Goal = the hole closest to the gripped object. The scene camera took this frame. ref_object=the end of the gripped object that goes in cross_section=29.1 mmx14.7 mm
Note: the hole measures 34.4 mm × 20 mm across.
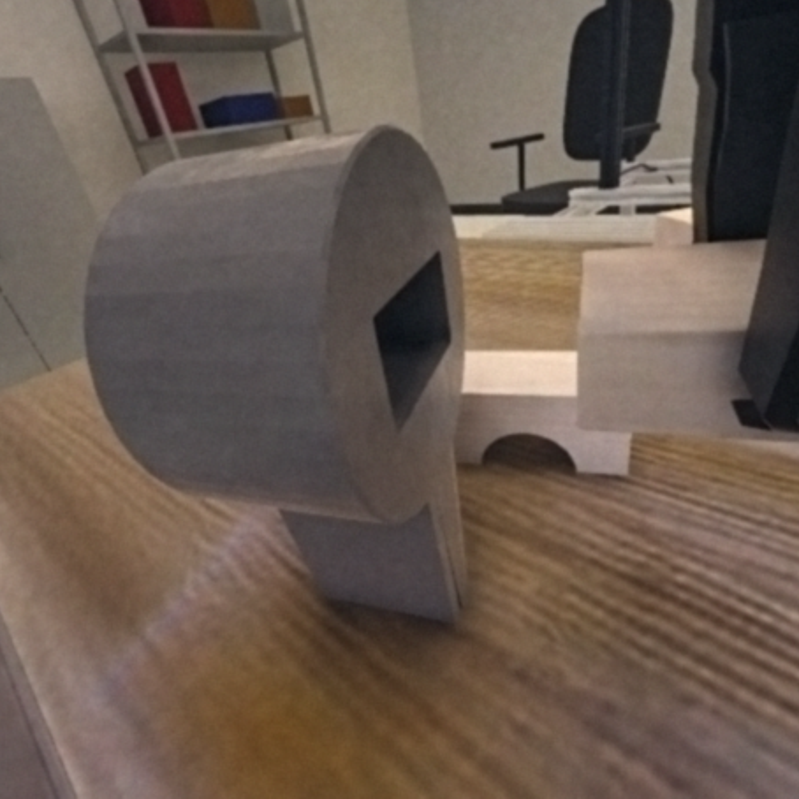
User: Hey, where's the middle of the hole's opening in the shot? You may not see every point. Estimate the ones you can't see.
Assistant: [421, 332]
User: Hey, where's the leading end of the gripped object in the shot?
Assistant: [579, 330]
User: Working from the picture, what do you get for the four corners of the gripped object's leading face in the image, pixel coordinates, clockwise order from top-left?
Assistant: [582, 249], [580, 330], [576, 432], [577, 331]
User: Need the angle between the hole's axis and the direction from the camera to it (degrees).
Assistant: 71
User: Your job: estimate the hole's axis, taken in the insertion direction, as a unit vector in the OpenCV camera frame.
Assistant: [-0.94, -0.02, 0.33]
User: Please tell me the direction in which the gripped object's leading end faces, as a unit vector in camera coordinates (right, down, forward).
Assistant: [-0.94, -0.02, 0.33]
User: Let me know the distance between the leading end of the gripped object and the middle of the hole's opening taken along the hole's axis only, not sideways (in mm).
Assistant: 26.4
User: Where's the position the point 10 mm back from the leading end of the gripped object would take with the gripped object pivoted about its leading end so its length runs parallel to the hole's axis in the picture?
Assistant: [655, 329]
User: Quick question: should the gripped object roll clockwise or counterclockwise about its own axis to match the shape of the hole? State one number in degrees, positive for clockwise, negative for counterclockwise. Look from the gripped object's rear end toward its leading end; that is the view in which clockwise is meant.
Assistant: 3
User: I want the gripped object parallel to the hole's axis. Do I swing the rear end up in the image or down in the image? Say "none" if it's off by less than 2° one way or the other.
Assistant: none
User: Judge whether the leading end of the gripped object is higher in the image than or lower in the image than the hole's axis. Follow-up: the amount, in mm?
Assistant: 0.1 mm higher
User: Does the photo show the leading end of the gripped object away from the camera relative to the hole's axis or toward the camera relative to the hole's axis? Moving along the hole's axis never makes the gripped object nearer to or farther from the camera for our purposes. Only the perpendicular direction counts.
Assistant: toward
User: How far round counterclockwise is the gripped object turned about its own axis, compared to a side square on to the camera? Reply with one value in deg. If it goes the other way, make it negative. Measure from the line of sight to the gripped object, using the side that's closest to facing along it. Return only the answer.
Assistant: 27
